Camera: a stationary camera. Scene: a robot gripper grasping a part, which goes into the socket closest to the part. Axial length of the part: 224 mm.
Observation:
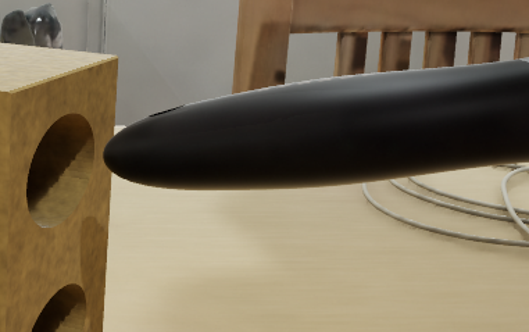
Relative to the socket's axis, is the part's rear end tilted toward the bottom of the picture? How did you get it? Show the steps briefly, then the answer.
Leading end at (105, 155)
50 mm back along its center line: (361, 127)
If it were straight, that would be at (360, 194)
The difference has a component of 65.0 px toward the top of the picture
At about 5.52 px/mm, that's 65.0 / 5.52 = 11.8 mm
Its rear end leans asin(11.8 / 50) = 14° that way, so its leading end points toward the bottom of the picture
Answer: no
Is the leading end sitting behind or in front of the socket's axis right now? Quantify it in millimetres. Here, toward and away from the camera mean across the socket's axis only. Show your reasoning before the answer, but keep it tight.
Leading end at (105, 155), socket at (63, 169)
Gap along the axis ≈ 8.4 mm
Pushed straight in, it lands at (67, 150)
Its miss has a component of 1.2 px away from the viewer
Scale that way ≈ 1.85 px/mm
Offset = 1.2 / 1.85 = 0.6 mm
Answer: 0.6 mm behind
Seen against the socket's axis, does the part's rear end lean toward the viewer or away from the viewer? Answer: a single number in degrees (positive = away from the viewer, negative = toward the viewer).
-4
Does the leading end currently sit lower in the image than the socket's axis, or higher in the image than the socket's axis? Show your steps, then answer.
Leading end at (105, 155), socket at (63, 169)
Gap along the axis ≈ 8.4 mm
Pushed straight in, it lands at (67, 150)
Its miss has a component of 20.3 px toward the top of the picture
Scale that way ≈ 4.89 px/mm
Offset = 20.3 / 4.89 = 4.2 mm
Answer: higher
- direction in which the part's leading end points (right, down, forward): [-0.92, 0.09, 0.38]
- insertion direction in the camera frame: [-0.93, -0.15, 0.33]
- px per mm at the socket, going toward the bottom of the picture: 4.9
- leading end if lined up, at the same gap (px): (101, 176)
